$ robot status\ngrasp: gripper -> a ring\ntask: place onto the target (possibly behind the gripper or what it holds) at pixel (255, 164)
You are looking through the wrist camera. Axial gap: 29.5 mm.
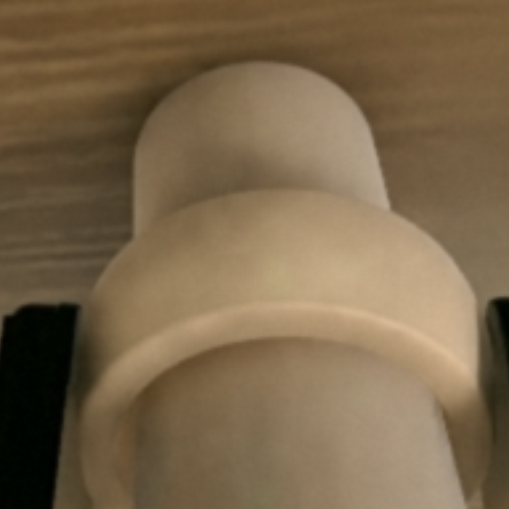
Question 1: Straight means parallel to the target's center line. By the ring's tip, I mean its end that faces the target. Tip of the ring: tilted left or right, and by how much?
Right by 4.2°
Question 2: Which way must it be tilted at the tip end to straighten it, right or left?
left
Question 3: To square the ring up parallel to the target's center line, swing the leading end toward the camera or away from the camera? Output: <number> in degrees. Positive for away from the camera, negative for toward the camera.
3.5
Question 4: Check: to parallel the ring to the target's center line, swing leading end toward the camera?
No
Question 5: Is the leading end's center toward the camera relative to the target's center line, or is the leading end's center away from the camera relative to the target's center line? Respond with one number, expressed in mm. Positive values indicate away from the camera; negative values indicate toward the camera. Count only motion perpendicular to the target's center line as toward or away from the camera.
0.3
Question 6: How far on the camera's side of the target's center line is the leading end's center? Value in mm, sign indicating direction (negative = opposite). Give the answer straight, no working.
-0.3
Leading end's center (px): (280, 331)
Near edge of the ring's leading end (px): (261, 184)
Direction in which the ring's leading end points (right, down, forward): [-0.02, -0.60, 0.80]
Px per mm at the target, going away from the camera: 6.6
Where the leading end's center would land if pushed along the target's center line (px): (259, 165)
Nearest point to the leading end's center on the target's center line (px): (275, 330)
